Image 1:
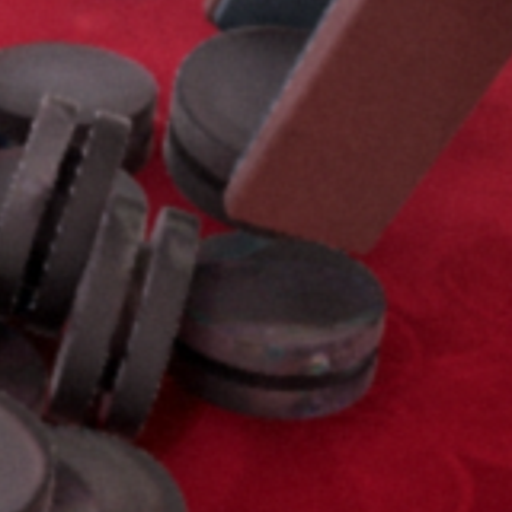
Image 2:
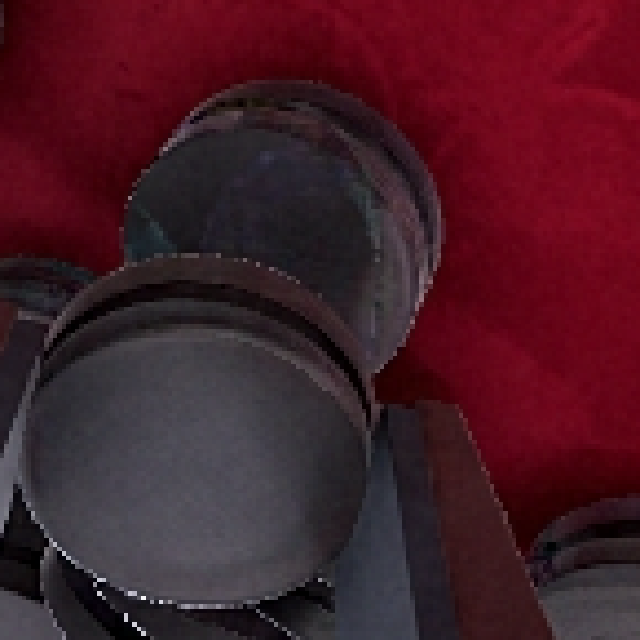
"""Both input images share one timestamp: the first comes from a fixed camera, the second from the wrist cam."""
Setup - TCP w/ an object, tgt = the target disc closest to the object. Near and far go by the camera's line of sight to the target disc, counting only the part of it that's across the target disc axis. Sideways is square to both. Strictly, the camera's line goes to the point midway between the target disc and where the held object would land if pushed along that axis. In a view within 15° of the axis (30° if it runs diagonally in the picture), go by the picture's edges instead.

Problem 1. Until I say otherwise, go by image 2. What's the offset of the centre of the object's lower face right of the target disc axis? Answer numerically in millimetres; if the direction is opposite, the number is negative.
1.1
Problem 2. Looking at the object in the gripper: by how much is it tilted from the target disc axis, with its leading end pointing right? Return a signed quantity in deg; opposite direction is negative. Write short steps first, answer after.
Leading end at (205, 394)
10 mm back along its center line: (194, 458)
If it were straight, that would be at (171, 452)
The difference has a component of 22.4 px right
At about 10.69 px/mm, that's 22.4 / 10.69 = 2.1 mm
Its tail end leans asin(2.1 / 10) = 12° that way, so its leading end points left
Answer: -12
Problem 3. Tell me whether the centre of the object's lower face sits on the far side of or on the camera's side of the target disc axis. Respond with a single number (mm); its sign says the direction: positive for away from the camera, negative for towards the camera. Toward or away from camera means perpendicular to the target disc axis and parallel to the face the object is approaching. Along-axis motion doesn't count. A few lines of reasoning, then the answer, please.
Image 2: leading end at (205, 394), target disc at (265, 270)
Image 1: leading end at (278, 164), target disc at (275, 285)
Let g be the gap along the axis, d the offset away from image 2's camera, and s the offset to the right in image 2
s ≈ 1.1 mm
In image 2 it looks 13.3 mm out along the axis: 0.57 g + 0.82 d = 13.3
In image 1 it looks 17.2 mm out along the axis: 0.86 g + 0.01 d - 0.51 s = 17.2
Solving: g = 20.6 mm, d = 1.9 mm
Answer: 1.9
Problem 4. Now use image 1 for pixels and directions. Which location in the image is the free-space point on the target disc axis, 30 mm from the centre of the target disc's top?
(301, 105)
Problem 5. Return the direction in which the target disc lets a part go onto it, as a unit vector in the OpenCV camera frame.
[-0.08, 0.88, 0.47]
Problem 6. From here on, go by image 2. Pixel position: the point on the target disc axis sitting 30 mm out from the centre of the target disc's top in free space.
(172, 428)
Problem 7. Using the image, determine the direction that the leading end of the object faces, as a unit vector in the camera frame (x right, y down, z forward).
[0.10, -0.59, 0.80]
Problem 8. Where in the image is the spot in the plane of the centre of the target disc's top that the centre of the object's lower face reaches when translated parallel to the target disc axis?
(266, 289)
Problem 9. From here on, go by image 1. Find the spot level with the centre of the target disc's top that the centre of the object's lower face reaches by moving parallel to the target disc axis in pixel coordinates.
(260, 286)
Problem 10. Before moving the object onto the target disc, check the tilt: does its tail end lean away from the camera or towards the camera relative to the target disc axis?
Towards
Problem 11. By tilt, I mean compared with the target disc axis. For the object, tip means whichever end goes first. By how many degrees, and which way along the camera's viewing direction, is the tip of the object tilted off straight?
12° away from the camera
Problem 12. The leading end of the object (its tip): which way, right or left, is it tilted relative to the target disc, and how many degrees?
Left, 3°
